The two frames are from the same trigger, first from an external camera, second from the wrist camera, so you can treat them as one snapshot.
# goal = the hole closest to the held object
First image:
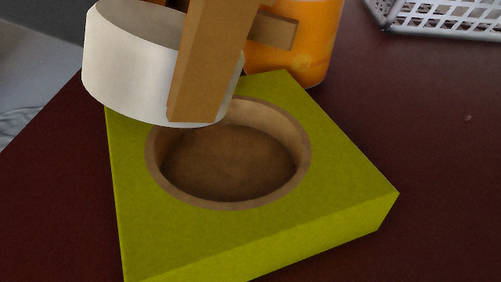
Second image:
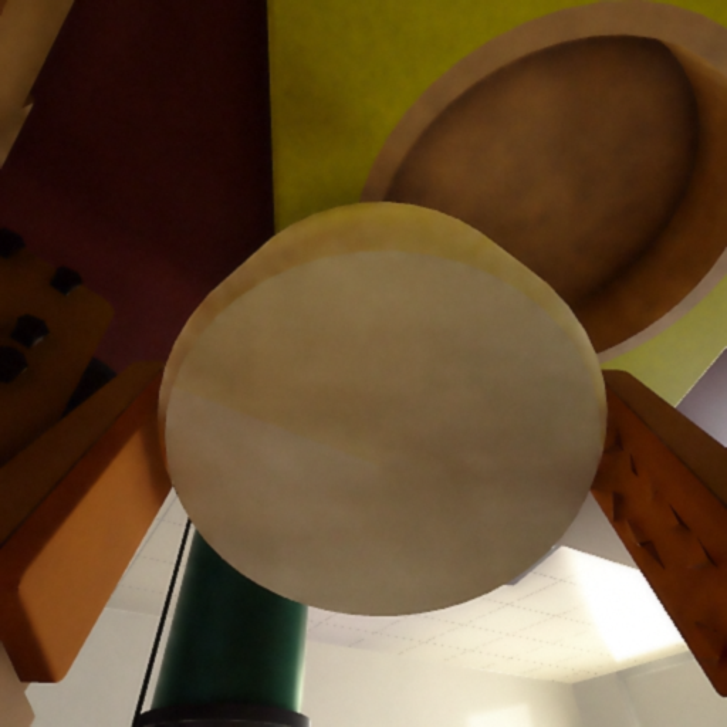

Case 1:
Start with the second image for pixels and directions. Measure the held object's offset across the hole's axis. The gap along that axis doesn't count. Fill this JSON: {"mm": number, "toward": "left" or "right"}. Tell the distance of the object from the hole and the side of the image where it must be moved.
{"mm": 29.6, "toward": "right"}
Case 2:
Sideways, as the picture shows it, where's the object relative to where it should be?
Too far left
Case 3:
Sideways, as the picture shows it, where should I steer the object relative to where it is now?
Further right
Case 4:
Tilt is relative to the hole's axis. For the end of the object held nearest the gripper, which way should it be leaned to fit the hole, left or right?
left
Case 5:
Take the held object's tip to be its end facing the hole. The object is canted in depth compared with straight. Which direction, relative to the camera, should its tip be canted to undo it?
Toward the camera
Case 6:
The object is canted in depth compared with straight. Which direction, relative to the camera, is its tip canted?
Away from the camera
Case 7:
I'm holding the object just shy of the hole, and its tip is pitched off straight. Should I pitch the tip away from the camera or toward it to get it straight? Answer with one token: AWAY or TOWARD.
TOWARD
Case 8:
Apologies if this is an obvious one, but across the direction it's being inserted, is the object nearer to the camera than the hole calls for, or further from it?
further
